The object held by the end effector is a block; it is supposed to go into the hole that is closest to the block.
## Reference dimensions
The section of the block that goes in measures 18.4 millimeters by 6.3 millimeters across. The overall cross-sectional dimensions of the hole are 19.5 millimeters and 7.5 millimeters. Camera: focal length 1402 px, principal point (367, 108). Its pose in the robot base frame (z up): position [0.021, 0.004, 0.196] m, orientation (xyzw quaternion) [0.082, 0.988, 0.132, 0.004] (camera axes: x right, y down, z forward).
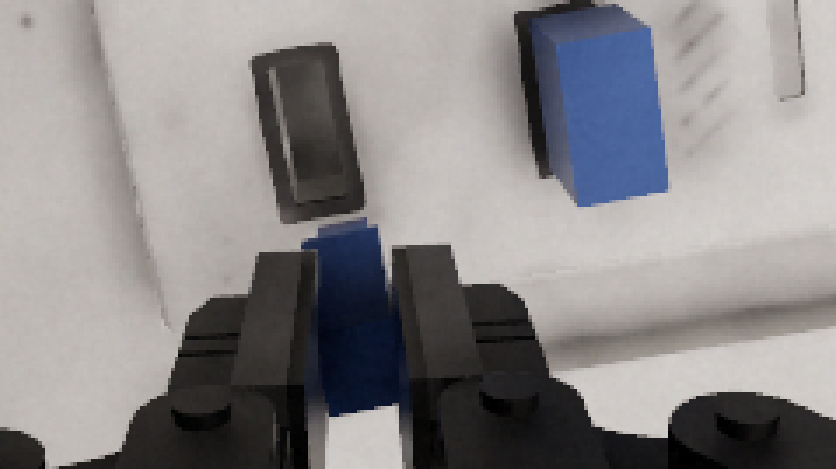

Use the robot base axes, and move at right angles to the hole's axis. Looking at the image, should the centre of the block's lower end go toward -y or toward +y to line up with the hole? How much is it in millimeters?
-y, 16.4 mm
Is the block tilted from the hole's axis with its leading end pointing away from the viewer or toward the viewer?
away
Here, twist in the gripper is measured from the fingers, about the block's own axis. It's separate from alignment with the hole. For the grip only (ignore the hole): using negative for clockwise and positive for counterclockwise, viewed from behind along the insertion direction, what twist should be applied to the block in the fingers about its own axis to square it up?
-9.0°
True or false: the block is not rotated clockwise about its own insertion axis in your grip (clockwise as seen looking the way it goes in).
True
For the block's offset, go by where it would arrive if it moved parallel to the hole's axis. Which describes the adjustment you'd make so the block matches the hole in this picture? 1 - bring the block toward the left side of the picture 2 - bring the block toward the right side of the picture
1
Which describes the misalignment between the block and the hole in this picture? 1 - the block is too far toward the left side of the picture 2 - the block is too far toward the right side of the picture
2
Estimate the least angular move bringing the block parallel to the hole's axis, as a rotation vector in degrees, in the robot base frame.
[-5, 1, 0]
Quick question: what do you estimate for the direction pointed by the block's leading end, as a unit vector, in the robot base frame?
[0.02, 0.09, -1.00]
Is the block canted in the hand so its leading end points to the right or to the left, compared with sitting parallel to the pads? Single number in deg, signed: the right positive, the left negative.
-0.4
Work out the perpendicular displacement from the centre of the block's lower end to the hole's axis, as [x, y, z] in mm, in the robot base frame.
[3.8, -16.4, 0.0]
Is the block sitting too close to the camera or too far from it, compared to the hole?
Too far
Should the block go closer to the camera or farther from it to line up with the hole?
Closer
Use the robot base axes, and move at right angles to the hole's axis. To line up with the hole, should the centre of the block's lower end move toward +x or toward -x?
+x
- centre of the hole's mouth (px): (308, 133)
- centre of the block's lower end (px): (357, 291)
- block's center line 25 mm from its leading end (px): (359, 362)
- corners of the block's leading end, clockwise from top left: (317, 226), (366, 216), (396, 355), (347, 365)
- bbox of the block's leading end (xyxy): [317, 216, 396, 365]
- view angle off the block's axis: 17.6°
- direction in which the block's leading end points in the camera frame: [-0.02, -0.18, 0.98]
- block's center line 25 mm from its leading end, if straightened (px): (358, 381)
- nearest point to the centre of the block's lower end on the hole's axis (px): (304, 173)
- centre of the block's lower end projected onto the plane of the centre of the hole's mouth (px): (356, 243)
